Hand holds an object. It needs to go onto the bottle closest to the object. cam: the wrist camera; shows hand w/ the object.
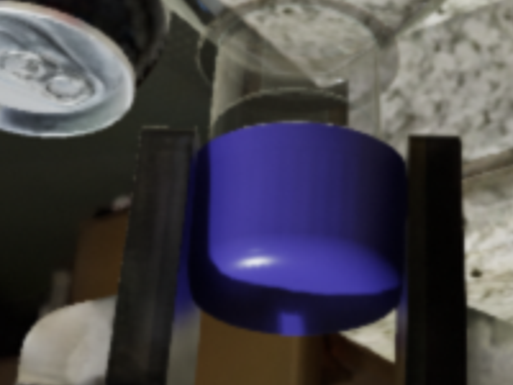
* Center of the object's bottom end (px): [298, 175]
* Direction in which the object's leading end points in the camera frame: [0.06, -0.84, 0.55]
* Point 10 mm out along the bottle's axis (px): [293, 201]
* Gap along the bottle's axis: 0.0066 m
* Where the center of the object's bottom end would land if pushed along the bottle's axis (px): [300, 135]
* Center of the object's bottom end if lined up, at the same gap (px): [294, 180]
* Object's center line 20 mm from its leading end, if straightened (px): [293, 307]
